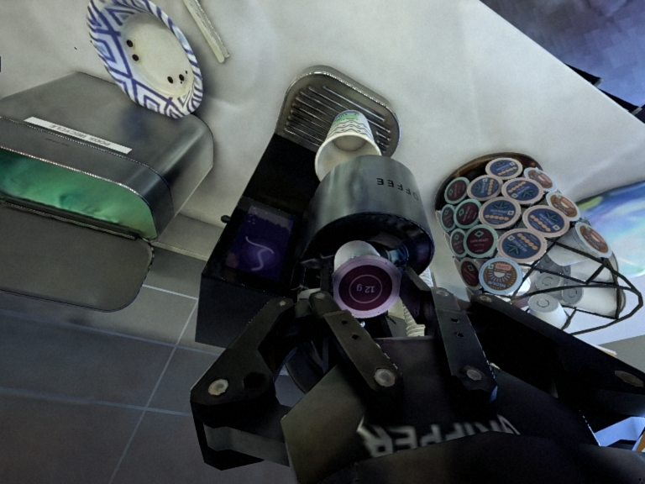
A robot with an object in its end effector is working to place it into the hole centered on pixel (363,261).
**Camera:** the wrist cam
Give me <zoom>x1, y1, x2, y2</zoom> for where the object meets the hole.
<zoom>210, 160, 410, 360</zoom>
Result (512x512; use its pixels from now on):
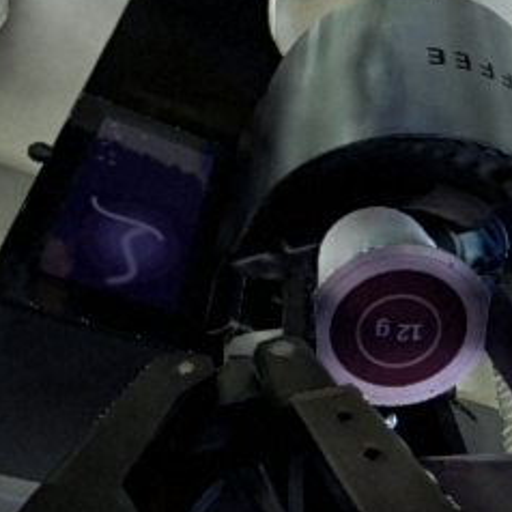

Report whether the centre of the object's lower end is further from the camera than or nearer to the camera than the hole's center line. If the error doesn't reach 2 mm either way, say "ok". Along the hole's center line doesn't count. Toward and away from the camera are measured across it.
Nearer

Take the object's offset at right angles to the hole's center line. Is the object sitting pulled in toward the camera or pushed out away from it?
Pulled in toward the camera, 27 mm.

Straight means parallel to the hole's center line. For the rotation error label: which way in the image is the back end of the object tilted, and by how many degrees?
Right, 9°

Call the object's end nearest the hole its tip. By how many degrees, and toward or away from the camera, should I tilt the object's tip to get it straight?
26 degrees, toward the camera.

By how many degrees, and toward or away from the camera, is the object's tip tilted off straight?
26 degrees, away from the camera.

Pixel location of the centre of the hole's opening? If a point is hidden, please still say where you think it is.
(393, 261)

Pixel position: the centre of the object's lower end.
(373, 256)

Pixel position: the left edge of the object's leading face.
(318, 261)

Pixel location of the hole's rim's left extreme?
(322, 261)

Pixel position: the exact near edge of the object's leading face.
(368, 206)

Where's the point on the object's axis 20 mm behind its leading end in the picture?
(383, 286)

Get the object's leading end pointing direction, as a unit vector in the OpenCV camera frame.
[-0.02, -0.38, 0.93]

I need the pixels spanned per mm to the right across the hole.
2.6

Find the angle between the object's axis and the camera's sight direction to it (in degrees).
28

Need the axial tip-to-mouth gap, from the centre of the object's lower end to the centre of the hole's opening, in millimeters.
18

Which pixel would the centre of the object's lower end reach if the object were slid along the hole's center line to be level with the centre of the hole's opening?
(373, 215)

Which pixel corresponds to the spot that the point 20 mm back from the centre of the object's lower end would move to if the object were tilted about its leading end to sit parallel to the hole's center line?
(373, 307)
